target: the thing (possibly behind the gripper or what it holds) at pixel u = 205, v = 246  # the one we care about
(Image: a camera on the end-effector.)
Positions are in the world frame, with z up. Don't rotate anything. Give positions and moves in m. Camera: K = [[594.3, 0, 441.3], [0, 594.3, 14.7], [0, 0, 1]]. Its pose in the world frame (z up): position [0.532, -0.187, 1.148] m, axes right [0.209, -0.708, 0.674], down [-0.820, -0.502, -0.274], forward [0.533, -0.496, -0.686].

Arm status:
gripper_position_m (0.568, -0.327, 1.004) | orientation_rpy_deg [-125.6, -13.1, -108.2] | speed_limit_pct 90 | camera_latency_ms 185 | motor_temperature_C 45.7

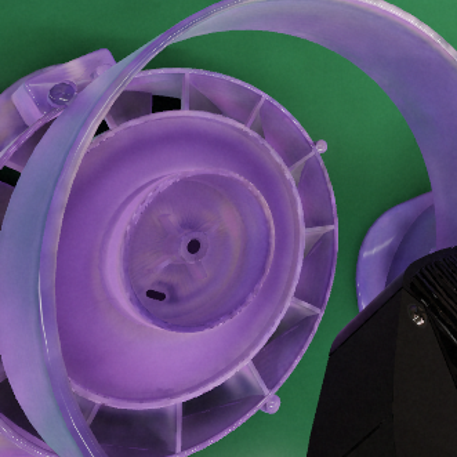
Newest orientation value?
[-125.6, -13.1, -108.2]
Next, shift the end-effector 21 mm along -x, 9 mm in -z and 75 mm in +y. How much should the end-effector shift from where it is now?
(-0.021, 0.075, -0.009)
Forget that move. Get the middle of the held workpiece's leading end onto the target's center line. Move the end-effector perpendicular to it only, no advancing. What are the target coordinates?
(0.564, -0.325, 1.004)
